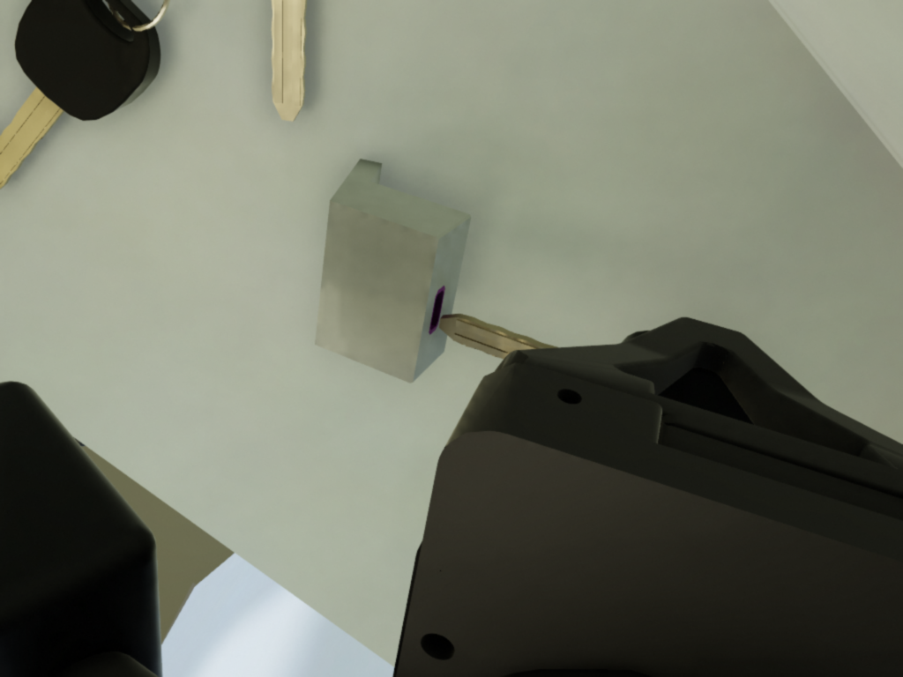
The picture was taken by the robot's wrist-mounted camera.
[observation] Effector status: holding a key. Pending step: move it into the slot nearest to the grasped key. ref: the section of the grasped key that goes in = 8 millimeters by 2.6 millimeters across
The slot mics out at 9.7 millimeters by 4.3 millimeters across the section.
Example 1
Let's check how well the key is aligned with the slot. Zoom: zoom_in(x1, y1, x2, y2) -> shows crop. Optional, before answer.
zoom_in(400, 250, 530, 380)
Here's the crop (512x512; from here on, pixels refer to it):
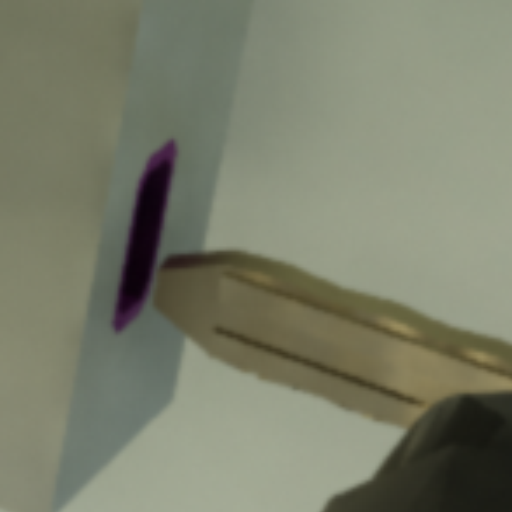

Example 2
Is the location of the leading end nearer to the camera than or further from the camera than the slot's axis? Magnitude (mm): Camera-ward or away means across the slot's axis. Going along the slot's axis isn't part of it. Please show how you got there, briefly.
Leading end at (159, 280), slot at (144, 237)
Gap along the axis ≈ 1.2 mm
Pushed straight in, it lands at (141, 273)
Its miss has a component of 9.9 px further from the camera
Scale that way ≈ 5.12 px/mm
Offset = 9.9 / 5.12 = 1.9 mm
Answer: Further, 1.9 mm

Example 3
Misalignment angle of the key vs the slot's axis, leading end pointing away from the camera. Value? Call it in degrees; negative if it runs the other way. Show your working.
Leading end at (159, 280)
10 mm back along its center line: (314, 337)
If it were straight, that would be at (311, 337)
The difference has a component of 3.1 px further from the camera
At about 4.19 px/mm, that's 3.1 / 4.19 = 0.7 mm
Its tail end leans asin(0.7 / 10) = 4° that way, so its leading end points nearer to the camera
Answer: -4

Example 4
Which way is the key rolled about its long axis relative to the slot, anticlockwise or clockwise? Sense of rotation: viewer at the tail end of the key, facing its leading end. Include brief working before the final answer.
Across its leading end, its midline runs from (155, 308) to (164, 252)
Matched to the slot, that would run from (152, 312) to (167, 248)
So it's rolled about 12° anticlockwise
Answer: Anticlockwise
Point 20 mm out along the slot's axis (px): (455, 353)
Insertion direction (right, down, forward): [-0.90, -0.34, 0.28]
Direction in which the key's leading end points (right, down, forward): [-0.92, -0.34, 0.21]
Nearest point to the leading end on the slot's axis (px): (163, 244)
